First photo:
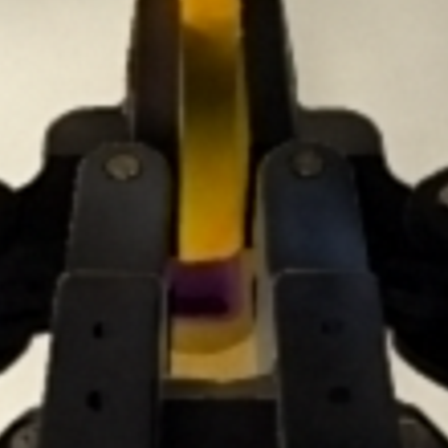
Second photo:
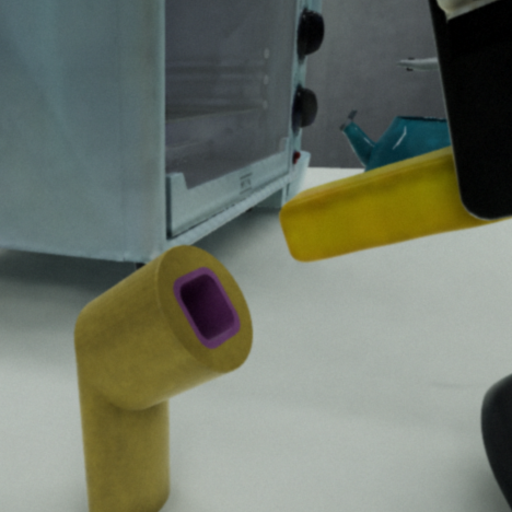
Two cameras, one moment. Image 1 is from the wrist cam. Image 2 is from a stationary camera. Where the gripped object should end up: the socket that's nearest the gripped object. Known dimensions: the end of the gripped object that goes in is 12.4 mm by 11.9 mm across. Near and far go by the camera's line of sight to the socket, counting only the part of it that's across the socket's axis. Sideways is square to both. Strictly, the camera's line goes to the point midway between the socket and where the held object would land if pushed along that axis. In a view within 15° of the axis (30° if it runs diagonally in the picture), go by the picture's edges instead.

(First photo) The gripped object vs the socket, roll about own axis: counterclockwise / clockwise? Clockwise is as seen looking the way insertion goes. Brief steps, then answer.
Across its leading end, its midline runs from (171, 245) to (233, 238)
Matched to the socket, that would run from (171, 242) to (233, 241)
So it's rolled about 7° counterclockwise
Answer: Counterclockwise
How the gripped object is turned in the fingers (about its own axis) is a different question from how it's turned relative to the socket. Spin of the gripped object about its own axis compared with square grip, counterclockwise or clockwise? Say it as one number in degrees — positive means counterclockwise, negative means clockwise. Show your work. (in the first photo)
Across its leading end, its midline runs from (171, 245) to (233, 238)
Square in the fingers, that would run from (171, 241) to (234, 242)
So it's rolled about 9° counterclockwise
Answer: 9
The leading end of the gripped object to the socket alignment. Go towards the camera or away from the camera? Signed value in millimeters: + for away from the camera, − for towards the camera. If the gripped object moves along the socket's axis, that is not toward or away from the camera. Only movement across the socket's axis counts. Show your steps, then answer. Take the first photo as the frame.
The first photo: leading end at (202, 241), socket at (196, 283)
The second photo: leading end at (291, 230), socket at (208, 306)
Let g be the gap along the axis, d the offset away from the first photo's camera, and s the offset to the right in the first photo
s ≈ 0.8 mm
In the first photo it looks 7.1 mm out along the axis: 0.46 g + 0.89 d = 7.1
In the second photo it looks 20.6 mm out along the axis: 0.81 g - 0.03 d - 0.58 s = 20.6
Solving: g = 25.8 mm, d = -5.4 mm
Answer: 5.4
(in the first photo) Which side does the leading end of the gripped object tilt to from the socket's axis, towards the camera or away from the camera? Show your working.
Leading end at (202, 241)
50 mm back along its center line: (209, 11)
If it were straight, that would be at (210, 73)
The difference has a component of 68.4 px away from the camera
At about 5.37 px/mm, that's 68.4 / 5.37 = 12.7 mm
Its tail end leans asin(12.7 / 50) = 15° that way, so its leading end points towards the camera
Answer: Towards
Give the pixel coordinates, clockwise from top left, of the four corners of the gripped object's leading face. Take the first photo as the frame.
(167, 222), (227, 216), (239, 261), (176, 268)
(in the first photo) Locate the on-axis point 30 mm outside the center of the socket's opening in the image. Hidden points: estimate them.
(200, 203)
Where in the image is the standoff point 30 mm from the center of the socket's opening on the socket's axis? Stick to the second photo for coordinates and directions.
(324, 243)
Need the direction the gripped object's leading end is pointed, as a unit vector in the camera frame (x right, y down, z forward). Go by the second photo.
[-0.77, 0.09, 0.63]
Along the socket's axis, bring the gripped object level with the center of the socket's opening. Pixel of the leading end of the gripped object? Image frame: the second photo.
(195, 286)
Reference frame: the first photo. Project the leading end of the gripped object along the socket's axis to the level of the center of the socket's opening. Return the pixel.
(199, 307)
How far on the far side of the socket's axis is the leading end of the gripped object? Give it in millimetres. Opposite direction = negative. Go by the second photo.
-0.4
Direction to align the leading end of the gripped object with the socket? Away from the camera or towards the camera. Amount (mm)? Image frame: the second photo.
Away, 0.4 mm
